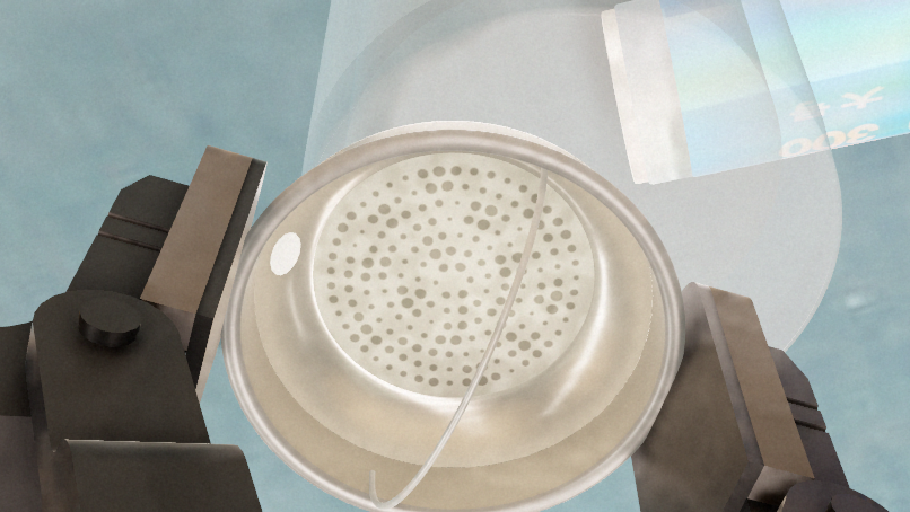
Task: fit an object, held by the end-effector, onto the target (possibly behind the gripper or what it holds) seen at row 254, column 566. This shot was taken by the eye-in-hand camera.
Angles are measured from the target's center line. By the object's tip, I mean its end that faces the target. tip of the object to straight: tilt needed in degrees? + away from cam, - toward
-8°
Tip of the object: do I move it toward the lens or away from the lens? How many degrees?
Toward the lens, 8°
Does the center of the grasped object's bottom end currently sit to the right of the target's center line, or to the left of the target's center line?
Left
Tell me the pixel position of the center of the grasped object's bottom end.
(453,280)
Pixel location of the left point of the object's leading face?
(291,286)
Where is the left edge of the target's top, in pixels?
(296,264)
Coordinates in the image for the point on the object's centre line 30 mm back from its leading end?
(450,425)
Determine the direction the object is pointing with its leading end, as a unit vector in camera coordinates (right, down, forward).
[0.03, -0.52, 0.85]
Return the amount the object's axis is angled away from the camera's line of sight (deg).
29°
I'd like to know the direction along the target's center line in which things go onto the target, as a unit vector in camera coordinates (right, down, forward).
[0.03, -0.64, 0.77]
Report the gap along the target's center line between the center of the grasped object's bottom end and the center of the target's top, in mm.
4.7 mm
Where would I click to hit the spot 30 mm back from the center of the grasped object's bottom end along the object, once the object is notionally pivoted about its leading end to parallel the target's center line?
(449,458)
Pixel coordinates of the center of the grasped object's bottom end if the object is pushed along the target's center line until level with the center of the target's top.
(453,256)
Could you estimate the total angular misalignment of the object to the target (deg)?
9°
